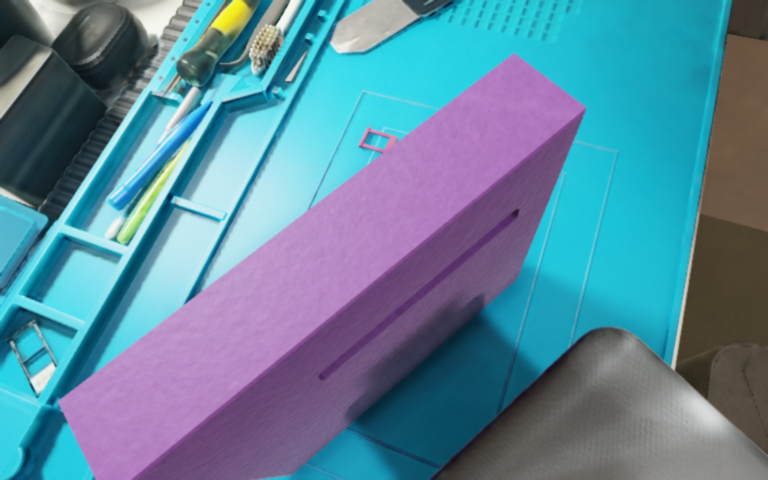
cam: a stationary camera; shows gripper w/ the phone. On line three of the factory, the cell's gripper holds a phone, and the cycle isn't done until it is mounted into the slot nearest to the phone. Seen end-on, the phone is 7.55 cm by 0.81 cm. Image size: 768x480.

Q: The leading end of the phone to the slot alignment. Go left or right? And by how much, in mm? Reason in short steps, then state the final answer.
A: Leading end at [502, 409], slot at [423, 291]
Gap along the axis ≈ 37.6 mm
Pushed straight in, it lands at [405, 300]
Its miss has a component of 19.1 px left
Scale that way ≈ 3.53 px/mm
Offset = 19.1 / 3.53 = 5.4 mm
Final answer: Right, 5.4 mm
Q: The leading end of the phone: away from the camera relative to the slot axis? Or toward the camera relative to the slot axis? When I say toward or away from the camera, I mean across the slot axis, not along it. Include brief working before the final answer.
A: Leading end at [502, 409], slot at [423, 291]
Gap along the axis ≈ 37.6 mm
Pushed straight in, it lands at [405, 300]
Its miss has a component of 5.3 px toward the camera
Scale that way ≈ 0.89 px/mm
Offset = 5.3 / 0.89 = 6.0 mm
Final answer: Toward
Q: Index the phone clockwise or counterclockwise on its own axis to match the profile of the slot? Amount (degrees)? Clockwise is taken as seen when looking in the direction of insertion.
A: Clockwise, 1°
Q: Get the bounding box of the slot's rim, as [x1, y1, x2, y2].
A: [315, 205, 520, 381]
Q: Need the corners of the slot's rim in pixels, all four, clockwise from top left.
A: [315, 376], [520, 205], [516, 218], [323, 381]
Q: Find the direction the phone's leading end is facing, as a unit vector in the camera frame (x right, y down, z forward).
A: [-0.63, -0.68, 0.37]
